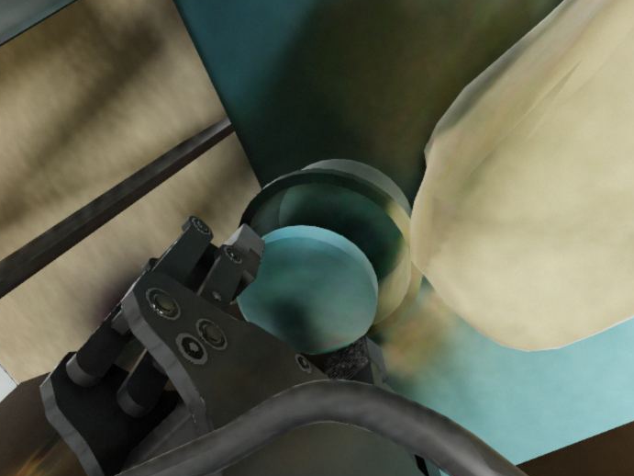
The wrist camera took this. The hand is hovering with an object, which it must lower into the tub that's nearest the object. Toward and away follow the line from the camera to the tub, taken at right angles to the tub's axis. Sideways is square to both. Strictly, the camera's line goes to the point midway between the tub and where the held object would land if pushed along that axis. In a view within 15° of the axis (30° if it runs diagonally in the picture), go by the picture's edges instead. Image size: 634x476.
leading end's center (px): [309, 282]

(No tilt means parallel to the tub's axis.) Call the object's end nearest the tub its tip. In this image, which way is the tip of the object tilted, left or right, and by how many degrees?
Left, 6.1 degrees

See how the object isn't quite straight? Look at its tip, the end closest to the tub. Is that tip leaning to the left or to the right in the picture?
Left
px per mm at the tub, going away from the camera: 2.2

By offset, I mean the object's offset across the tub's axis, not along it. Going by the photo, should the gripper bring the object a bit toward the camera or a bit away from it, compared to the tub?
A bit away from the camera, 9.8 mm.
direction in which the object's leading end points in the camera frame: [0.16, -0.48, 0.86]
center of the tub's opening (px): [325, 262]
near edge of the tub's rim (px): [360, 193]
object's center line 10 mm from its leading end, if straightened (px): [300, 300]
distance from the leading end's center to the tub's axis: 9.9 mm
